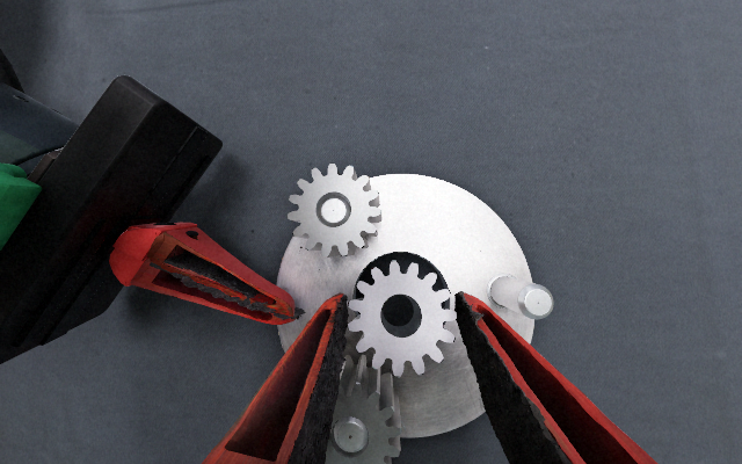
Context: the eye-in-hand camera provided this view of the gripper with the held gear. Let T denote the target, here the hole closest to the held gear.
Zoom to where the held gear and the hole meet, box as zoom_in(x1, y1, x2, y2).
zoom_in(270, 180, 480, 390)
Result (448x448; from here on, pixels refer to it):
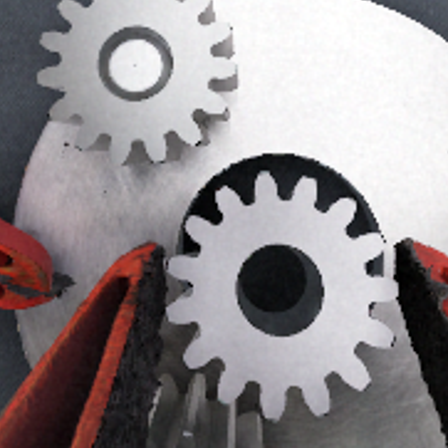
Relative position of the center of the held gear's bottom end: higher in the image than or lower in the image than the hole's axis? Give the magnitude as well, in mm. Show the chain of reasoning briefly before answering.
Leading end at (272, 277), hole at (279, 256)
Gap along the axis ≈ 8.4 mm
Pushed straight in, it lands at (270, 268)
Its miss has a component of 12.3 px down in the image
Scale that way ≈ 4.11 px/mm
Offset = 12.3 / 4.11 = 3.0 mm
Answer: lower, 3.0 mm
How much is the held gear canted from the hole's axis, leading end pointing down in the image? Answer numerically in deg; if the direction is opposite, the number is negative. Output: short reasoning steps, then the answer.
Leading end at (272, 277)
20 mm back along its center line: (277, 286)
If it were straight, that would be at (279, 306)
The difference has a component of 19.5 px up in the image
At about 5.42 px/mm, that's 19.5 / 5.42 = 3.6 mm
Its back end leans asin(3.6 / 20) = 10° that way, so its leading end points down in the image
Answer: 10
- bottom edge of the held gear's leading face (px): (274, 379)
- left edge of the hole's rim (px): (177, 254)
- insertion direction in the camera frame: [0.05, 0.08, 1.00]
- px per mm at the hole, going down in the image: 4.1
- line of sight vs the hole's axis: 13°
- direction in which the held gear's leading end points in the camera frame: [0.07, 0.26, 0.96]
